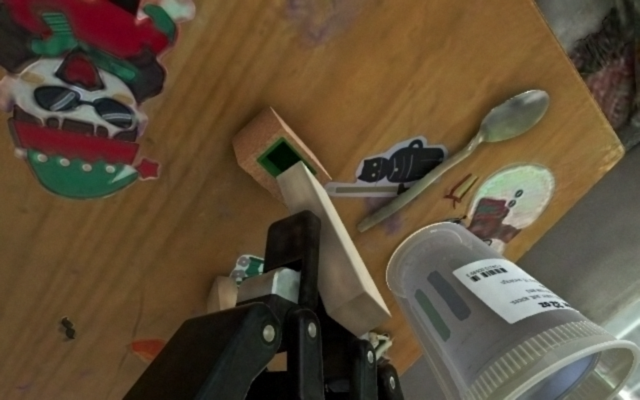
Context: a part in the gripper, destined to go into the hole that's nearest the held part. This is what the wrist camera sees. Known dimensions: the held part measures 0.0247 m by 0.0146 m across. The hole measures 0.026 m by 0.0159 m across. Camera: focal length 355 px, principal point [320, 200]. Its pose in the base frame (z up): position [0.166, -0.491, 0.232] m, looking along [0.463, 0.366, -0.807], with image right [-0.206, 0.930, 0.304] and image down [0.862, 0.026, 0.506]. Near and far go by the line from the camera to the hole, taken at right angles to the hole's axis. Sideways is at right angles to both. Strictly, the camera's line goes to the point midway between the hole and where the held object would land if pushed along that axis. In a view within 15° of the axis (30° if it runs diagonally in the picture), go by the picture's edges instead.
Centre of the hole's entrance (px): [287, 166]
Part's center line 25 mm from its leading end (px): [316, 217]
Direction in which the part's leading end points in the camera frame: [-0.30, -0.62, 0.73]
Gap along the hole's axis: 21.0 mm
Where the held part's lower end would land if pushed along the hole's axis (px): [291, 165]
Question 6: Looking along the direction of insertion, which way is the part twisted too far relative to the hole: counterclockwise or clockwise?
clockwise
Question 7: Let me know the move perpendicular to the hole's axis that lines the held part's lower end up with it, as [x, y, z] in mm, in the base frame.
[0.9, -1.6, 0.0]
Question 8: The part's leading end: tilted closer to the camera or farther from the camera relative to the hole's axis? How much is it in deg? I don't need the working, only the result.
7 deg closer
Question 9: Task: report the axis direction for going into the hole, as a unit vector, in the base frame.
[0.00, 0.00, -1.00]
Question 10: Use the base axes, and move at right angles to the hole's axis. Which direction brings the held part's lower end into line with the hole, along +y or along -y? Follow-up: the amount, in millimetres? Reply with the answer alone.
1.6 mm -y
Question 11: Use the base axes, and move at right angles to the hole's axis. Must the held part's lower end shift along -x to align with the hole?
No
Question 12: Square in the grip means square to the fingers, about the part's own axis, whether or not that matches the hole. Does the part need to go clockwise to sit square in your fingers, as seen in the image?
No
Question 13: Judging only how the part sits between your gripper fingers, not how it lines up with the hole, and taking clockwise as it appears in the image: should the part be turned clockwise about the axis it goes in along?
No
